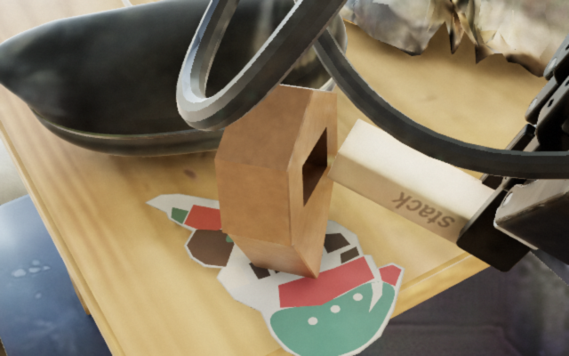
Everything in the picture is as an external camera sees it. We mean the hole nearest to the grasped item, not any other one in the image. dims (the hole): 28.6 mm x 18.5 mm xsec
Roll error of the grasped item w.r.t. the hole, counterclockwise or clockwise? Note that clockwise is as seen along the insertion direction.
counterclockwise
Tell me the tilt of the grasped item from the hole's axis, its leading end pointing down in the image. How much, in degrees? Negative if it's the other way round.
-18
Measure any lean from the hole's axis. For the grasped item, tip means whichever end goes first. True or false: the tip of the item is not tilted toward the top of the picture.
False
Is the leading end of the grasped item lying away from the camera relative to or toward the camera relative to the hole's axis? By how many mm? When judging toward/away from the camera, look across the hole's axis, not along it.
away, 12.2 mm
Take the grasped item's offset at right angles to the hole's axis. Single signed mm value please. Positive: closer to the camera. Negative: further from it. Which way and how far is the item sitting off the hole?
-12.2
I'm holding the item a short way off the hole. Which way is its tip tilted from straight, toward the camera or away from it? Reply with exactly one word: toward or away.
toward
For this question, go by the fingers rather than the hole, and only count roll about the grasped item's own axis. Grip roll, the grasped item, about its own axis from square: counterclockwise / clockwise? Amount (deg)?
clockwise, 6 deg
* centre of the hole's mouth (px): (315, 166)
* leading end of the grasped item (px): (342, 147)
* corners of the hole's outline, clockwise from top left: (326, 125), (327, 166), (303, 208), (302, 166)
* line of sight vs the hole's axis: 74 deg
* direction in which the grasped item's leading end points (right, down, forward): [-0.88, -0.46, 0.10]
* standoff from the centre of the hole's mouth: 6.0 mm
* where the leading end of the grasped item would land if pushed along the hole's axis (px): (327, 145)
